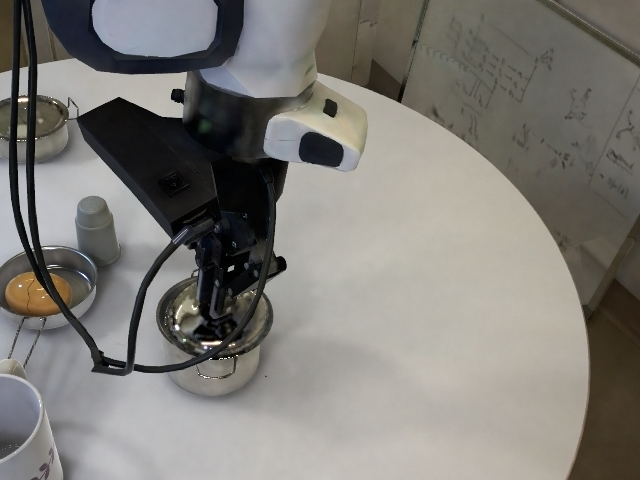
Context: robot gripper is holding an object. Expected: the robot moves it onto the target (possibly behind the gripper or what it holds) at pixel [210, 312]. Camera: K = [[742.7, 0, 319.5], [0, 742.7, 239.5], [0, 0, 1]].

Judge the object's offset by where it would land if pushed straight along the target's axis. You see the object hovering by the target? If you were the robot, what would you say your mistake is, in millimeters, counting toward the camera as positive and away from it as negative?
+9.3 mm
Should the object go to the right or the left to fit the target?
It should go to the left.
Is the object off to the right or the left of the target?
It's off to the right.
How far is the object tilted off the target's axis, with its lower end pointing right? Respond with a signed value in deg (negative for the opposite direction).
2
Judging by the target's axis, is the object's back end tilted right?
no
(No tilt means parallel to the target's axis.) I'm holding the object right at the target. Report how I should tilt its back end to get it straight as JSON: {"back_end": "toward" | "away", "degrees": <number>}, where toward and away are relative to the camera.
{"back_end": "away", "degrees": 2}
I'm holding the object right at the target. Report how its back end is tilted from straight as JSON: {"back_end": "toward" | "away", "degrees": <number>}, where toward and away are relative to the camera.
{"back_end": "toward", "degrees": 2}
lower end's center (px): [219, 316]
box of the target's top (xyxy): [156, 274, 264, 354]
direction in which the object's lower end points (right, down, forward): [-0.04, 0.71, 0.70]
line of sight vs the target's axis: 42°
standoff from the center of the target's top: 4.7 mm
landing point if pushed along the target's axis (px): [219, 319]
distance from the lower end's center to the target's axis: 11.9 mm
